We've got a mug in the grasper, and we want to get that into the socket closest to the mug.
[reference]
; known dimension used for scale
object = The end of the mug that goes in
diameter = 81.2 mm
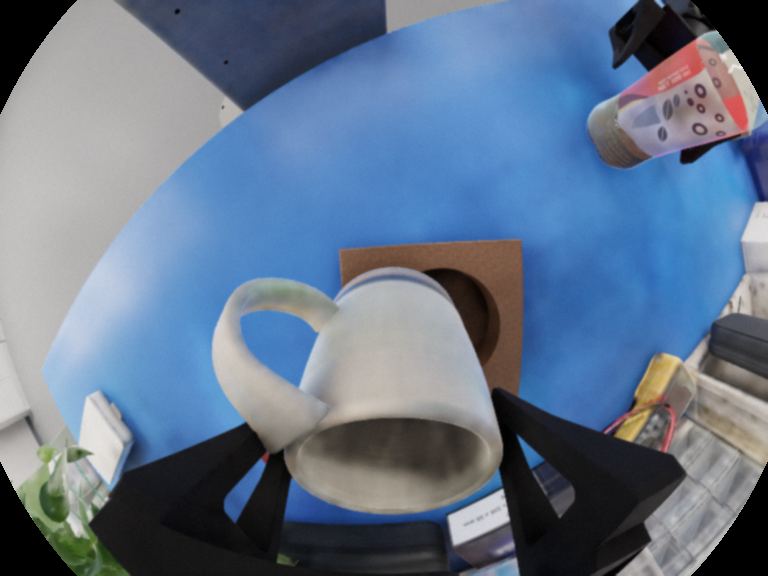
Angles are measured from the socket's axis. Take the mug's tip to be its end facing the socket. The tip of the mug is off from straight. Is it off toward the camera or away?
toward
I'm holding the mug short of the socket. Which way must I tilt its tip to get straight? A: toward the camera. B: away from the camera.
B
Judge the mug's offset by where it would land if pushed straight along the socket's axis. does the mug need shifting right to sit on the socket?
yes
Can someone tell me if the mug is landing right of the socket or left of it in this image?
It's landing left of it.
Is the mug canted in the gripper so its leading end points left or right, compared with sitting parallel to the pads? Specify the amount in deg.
0.0°
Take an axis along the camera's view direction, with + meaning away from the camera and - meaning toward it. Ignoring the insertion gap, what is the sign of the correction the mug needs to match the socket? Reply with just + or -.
+
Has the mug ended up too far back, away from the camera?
No
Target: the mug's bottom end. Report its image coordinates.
(392, 330)
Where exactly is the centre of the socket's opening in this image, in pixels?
(442, 330)
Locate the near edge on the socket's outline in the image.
(423, 271)
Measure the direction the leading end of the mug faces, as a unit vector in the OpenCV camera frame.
[0.01, -0.36, 0.93]
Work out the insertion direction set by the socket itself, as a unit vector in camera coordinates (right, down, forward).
[0.03, -0.11, 0.99]
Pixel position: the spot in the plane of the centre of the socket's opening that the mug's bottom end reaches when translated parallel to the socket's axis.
(392, 325)
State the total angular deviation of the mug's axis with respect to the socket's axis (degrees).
14.9°
